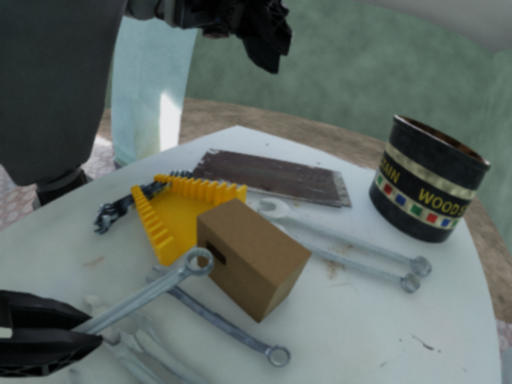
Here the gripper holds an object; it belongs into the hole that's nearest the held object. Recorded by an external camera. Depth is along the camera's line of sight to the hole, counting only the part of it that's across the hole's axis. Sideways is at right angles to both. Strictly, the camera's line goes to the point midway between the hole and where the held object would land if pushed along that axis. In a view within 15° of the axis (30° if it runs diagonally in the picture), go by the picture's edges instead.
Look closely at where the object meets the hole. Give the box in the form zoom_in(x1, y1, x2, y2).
zoom_in(130, 200, 280, 350)
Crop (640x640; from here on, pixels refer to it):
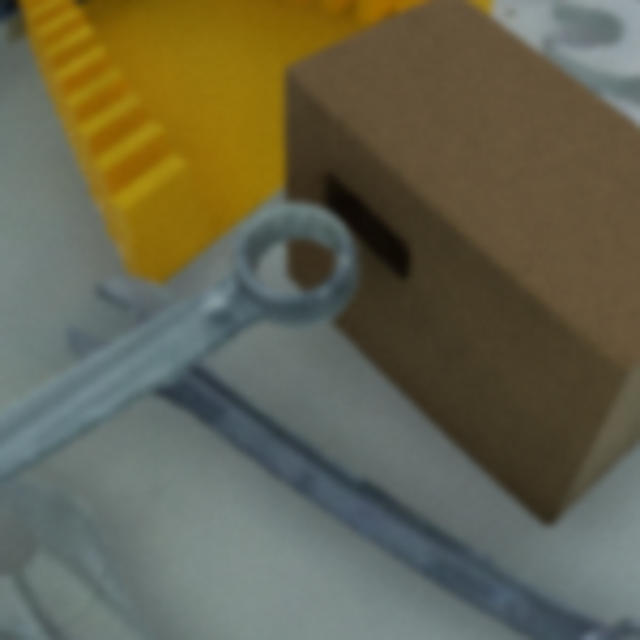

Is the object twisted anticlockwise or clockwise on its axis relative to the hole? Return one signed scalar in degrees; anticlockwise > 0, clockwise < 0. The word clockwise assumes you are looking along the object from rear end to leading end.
-1

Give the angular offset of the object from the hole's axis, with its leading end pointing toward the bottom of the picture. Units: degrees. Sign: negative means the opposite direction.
-1

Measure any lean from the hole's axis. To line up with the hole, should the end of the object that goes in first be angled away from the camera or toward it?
away
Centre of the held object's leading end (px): (346, 232)
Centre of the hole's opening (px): (365, 225)
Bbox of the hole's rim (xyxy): [324, 166, 411, 284]
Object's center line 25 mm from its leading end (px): (202, 323)
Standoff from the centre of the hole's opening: 3.1 mm
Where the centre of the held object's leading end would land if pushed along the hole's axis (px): (362, 223)
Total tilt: 9°
